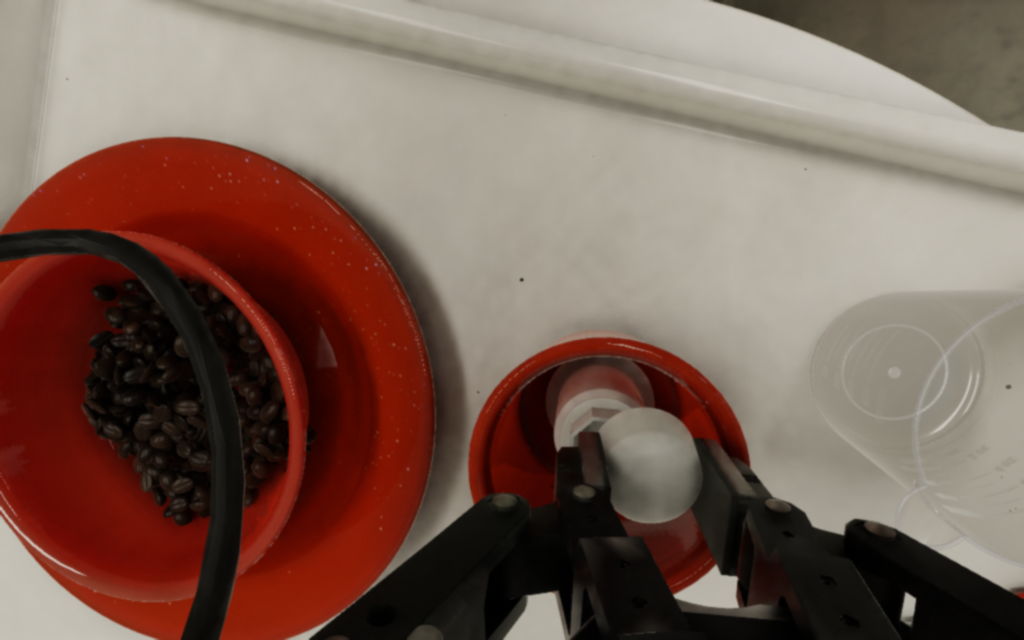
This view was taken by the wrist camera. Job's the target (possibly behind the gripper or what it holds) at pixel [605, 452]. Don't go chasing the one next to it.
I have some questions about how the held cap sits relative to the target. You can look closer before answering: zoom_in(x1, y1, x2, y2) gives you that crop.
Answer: zoom_in(510, 320, 740, 550)
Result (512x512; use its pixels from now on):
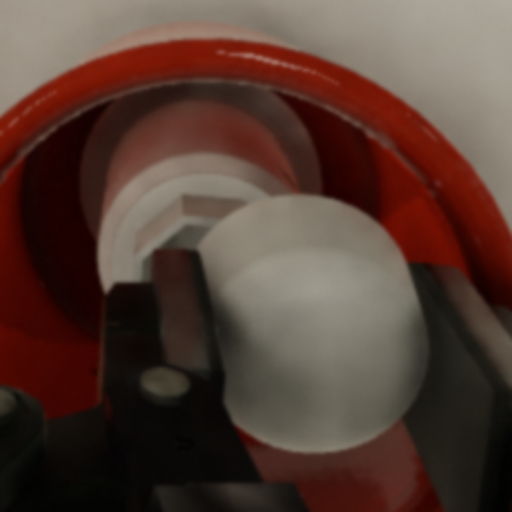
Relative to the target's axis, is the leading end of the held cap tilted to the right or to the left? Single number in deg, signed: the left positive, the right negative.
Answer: 1
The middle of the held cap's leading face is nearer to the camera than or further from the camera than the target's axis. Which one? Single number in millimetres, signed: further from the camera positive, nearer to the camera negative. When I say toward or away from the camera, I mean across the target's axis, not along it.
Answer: -2.8
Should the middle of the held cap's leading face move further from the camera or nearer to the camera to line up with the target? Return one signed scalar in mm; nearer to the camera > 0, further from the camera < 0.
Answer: -2.8
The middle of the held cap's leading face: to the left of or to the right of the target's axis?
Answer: right
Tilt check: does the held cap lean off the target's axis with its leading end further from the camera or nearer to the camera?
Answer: nearer
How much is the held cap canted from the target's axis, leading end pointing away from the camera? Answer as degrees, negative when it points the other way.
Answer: -9
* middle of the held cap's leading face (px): [295, 299]
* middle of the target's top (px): [212, 295]
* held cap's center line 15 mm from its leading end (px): [314, 357]
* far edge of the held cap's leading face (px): [314, 397]
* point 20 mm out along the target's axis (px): [217, 346]
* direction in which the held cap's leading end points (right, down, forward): [0.09, -0.25, 0.96]
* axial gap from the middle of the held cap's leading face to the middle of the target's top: 14.4 mm
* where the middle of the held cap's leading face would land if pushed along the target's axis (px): [285, 265]
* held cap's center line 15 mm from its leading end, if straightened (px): [308, 341]
